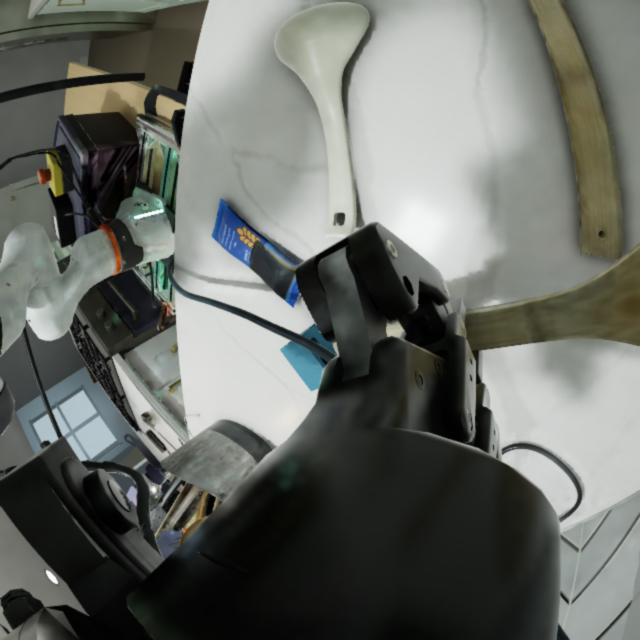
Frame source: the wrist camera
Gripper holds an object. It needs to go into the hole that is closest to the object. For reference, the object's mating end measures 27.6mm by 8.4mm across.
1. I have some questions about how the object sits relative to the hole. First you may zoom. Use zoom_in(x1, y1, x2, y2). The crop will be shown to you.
zoom_in(280, 310, 380, 410)
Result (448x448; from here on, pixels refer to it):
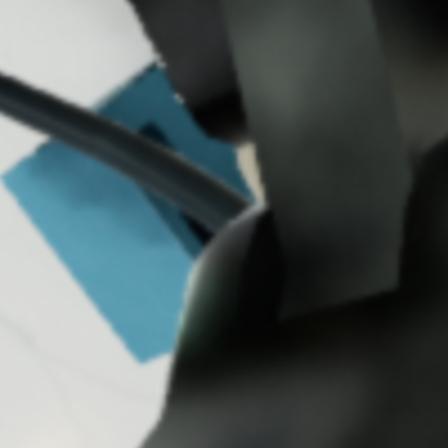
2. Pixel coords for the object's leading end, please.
[258, 170]
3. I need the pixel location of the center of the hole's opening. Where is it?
[181, 187]
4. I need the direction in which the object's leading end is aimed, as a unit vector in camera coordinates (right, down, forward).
[-0.53, 0.13, 0.84]
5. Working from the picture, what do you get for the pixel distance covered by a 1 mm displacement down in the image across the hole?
5.0
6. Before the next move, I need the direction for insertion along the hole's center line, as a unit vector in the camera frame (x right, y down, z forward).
[-0.59, 0.40, 0.71]
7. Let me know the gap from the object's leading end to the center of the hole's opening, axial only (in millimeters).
24.4 mm
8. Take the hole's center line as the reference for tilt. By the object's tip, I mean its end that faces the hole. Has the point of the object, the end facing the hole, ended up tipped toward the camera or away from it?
Away from it
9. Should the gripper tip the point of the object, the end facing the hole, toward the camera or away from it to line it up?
Toward the camera
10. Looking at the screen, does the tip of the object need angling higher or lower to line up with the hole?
Lower
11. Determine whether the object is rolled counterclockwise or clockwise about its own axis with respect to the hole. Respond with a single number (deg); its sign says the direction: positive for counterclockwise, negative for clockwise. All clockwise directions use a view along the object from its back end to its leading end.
-3.2
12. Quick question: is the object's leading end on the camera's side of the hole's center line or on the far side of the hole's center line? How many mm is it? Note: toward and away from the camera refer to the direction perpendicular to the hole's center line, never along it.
camera's side, 3.1 mm
